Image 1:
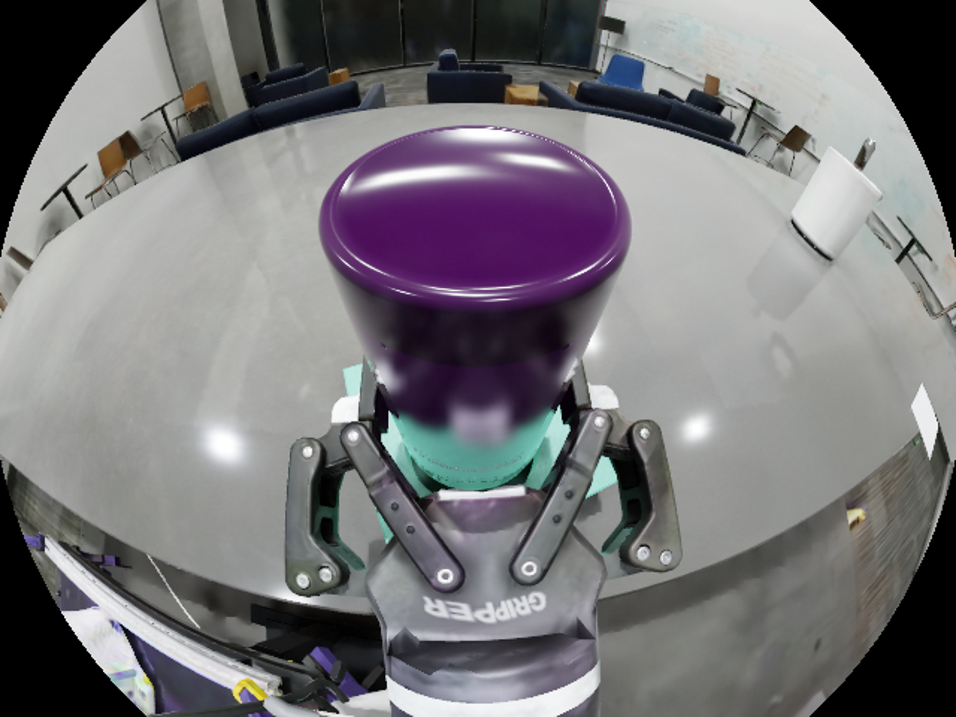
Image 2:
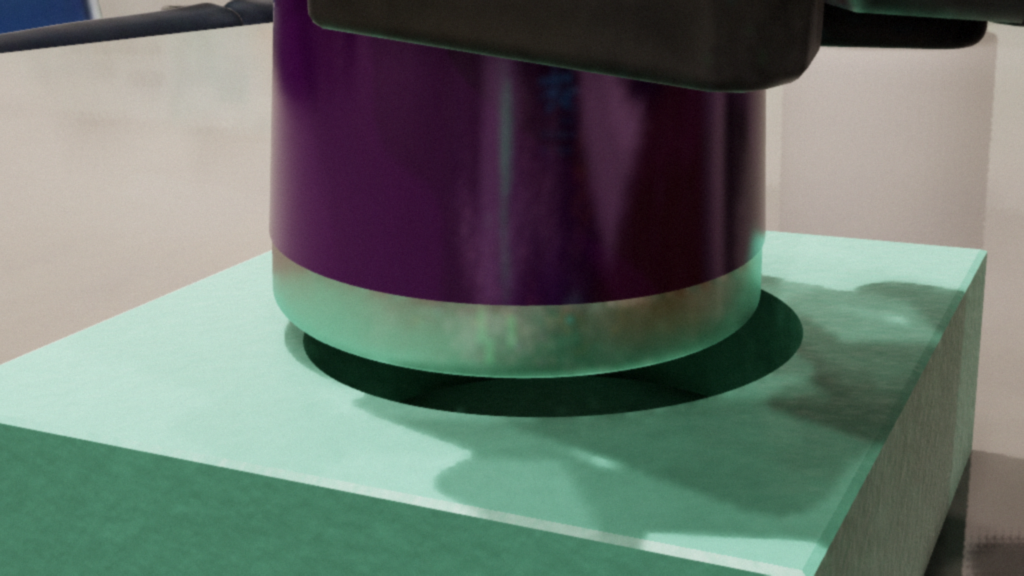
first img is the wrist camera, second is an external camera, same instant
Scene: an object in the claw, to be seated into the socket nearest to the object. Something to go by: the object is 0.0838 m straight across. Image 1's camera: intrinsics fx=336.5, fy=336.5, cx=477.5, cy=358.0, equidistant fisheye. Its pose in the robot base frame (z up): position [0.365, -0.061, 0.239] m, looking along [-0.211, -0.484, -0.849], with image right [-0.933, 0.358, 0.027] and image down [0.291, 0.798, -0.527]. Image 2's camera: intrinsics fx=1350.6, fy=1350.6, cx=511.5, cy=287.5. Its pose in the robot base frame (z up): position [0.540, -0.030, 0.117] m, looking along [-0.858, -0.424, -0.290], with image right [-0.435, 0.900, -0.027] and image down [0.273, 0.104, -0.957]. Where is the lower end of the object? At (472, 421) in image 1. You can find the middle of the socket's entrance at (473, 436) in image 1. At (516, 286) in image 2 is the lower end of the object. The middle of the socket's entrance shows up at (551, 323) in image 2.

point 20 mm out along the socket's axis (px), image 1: (473, 425)
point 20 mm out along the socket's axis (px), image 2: (549, 209)
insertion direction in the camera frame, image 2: [0.03, 0.96, 0.29]
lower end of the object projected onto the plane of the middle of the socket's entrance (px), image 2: (517, 314)
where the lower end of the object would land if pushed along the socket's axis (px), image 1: (472, 424)

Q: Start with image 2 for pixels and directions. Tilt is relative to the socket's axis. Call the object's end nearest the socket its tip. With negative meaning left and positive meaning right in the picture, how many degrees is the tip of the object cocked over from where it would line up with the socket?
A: -2°

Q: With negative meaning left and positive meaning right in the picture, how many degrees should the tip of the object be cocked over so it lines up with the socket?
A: 2°

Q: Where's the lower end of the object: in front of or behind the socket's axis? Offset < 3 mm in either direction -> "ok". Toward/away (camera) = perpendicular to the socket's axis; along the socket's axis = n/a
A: behind

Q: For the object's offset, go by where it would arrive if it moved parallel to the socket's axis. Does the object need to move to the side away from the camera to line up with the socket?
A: No

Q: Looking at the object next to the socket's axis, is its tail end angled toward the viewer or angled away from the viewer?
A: toward

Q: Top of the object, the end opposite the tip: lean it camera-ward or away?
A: Away

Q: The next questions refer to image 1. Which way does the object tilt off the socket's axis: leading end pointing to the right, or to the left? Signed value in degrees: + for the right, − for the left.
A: 0
